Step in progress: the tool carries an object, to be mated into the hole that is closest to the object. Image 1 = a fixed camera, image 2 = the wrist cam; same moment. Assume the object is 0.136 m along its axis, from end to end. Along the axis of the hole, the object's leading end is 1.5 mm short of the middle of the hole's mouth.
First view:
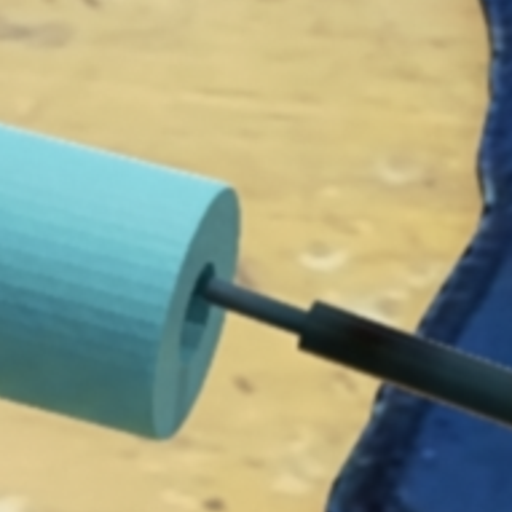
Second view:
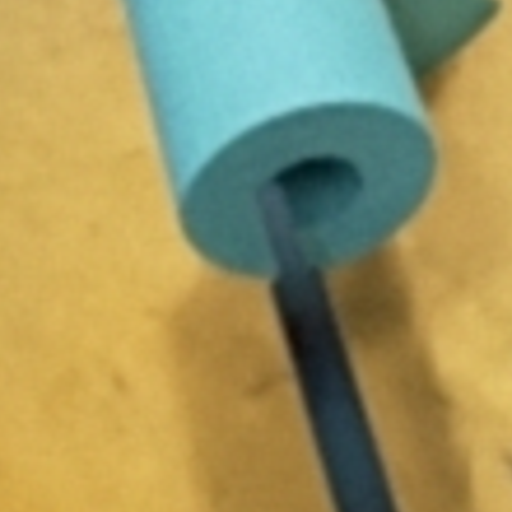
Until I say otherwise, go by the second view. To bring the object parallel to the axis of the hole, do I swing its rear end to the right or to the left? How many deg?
left, 1°
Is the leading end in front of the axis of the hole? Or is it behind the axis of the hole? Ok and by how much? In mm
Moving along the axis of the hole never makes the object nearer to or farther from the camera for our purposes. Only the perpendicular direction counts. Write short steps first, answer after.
The second view: leading end at (267, 190), hole at (311, 192)
The first view: leading end at (208, 289), hole at (197, 313)
Let g be the gap along the axis, d the offset away from the second view's camera, and s the offset to the right in the second view
s ≈ -3.5 mm
In the second view it looks -1.3 mm out along the axis: 0.8 g + 0.61 d + 0.01 s = -1.3
In the first view it looks -2.3 mm across the axis (down is positive): 0.91 d - 0.41 s = -2.3
Solving: g = 1.5 mm, d = -4.1 mm
So: in front, 4.1 mm
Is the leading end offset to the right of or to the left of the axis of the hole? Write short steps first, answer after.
Leading end at (267, 190), hole at (311, 192)
Gap along the axis ≈ 1.5 mm
Pushed straight in, it lands at (263, 176)
Its miss has a component of 40.5 px to the left
Scale that way ≈ 11.67 px/mm
Offset = 40.5 / 11.67 = 3.5 mm
So: left
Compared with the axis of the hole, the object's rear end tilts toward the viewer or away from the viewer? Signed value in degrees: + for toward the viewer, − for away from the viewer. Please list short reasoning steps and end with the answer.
If it were straight, the object would be seen about 52° from end-on
It's seen about 58° from end-on
Its rear end leans 58 - 52 = 6° away from the viewer, so its leading end points toward the viewer
So: -6
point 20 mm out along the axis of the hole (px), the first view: (414, 371)
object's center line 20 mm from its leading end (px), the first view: (424, 365)
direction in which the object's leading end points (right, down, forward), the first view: [-0.92, -0.34, 0.19]
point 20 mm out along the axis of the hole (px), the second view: (372, 386)
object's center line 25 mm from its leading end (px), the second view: (354, 456)
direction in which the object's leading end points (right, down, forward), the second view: [-0.30, -0.66, 0.69]
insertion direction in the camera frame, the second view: [-0.27, -0.60, 0.75]
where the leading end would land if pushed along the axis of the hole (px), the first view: (192, 285)
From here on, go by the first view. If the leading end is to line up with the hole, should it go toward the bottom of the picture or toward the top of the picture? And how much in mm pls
down, 2.3 mm
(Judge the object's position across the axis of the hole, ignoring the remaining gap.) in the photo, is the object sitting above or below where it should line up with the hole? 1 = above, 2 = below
1
